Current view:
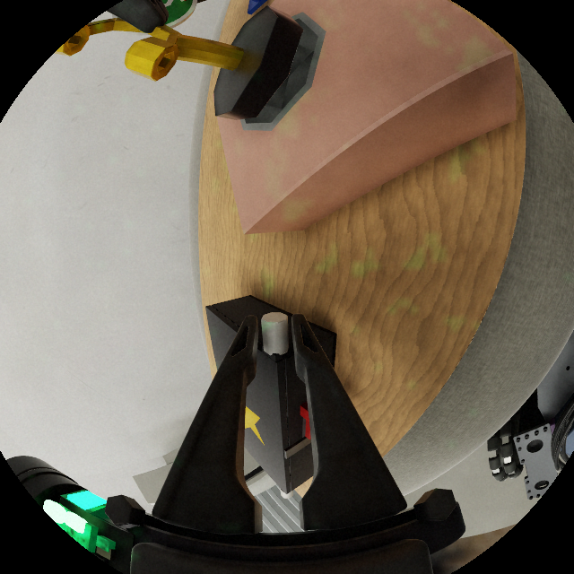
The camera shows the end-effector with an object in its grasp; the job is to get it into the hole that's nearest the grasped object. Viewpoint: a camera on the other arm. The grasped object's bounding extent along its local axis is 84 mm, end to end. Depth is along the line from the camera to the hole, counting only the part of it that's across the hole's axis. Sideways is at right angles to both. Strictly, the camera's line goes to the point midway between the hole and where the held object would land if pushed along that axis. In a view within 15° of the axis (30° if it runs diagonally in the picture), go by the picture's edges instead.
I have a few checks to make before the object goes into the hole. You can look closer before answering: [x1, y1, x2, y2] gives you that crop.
[190, 0, 390, 200]
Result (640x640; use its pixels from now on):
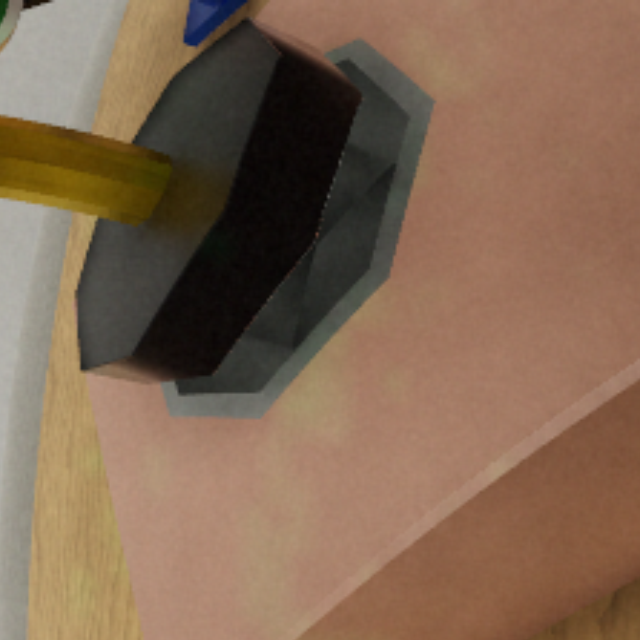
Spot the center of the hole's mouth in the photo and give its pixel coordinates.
(255, 223)
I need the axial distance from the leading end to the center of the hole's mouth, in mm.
3.5 mm
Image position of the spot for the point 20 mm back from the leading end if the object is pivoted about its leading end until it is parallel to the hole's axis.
(70, 172)
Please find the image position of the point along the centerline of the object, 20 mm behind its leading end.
(68, 169)
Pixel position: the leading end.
(230, 214)
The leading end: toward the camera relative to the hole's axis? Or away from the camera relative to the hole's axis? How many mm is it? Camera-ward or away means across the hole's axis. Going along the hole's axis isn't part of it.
away, 0.3 mm
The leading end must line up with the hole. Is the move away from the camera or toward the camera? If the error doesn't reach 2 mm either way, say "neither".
neither
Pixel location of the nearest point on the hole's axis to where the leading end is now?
(231, 215)
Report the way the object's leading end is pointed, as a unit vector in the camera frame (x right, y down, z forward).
[0.81, -0.12, 0.58]
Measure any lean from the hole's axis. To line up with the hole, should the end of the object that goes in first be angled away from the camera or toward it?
away
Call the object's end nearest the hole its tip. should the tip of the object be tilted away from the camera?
yes
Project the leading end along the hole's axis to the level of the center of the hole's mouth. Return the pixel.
(254, 223)
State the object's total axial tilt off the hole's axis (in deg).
5 degrees
